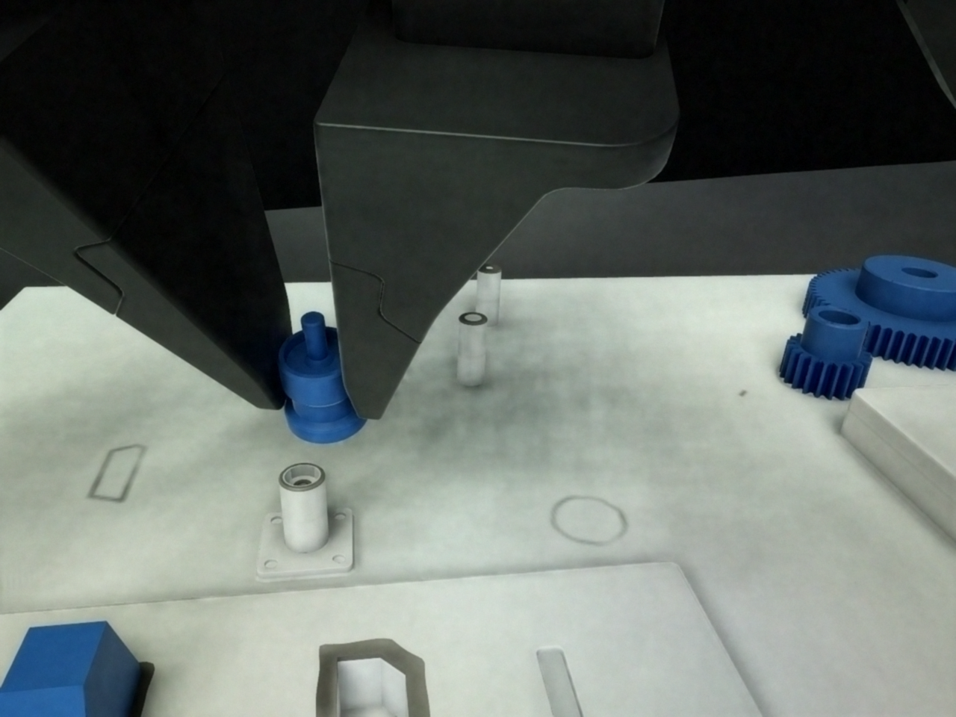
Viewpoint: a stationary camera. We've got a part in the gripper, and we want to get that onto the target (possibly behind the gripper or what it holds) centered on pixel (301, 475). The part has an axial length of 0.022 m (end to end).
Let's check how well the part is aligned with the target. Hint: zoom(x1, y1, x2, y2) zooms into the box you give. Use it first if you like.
zoom(190, 220, 500, 530)
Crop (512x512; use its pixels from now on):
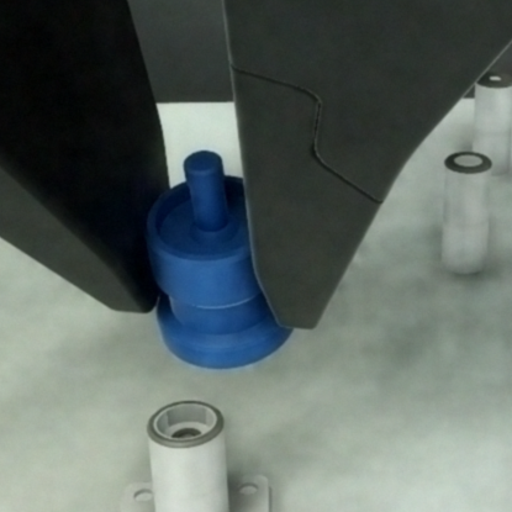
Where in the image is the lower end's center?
(229, 320)
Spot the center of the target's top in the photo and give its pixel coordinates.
(185, 420)
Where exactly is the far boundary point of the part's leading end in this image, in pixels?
(223, 273)
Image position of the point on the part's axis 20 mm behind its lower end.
(205, 178)
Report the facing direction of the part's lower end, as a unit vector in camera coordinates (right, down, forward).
[-0.02, 0.73, 0.68]
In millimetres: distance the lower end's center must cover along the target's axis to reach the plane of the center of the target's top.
13.3 mm
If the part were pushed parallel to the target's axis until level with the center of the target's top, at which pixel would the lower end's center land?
(235, 422)
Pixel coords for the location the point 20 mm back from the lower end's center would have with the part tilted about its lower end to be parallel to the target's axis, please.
(219, 148)
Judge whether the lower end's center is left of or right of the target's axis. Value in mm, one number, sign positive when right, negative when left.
5.4
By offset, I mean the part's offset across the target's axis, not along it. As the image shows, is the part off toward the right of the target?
Yes
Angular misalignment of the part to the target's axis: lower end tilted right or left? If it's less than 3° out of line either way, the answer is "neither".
right
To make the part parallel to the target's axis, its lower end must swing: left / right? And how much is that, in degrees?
left, 4.5°
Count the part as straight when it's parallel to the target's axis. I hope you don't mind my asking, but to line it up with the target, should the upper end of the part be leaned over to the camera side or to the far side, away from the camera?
Far side
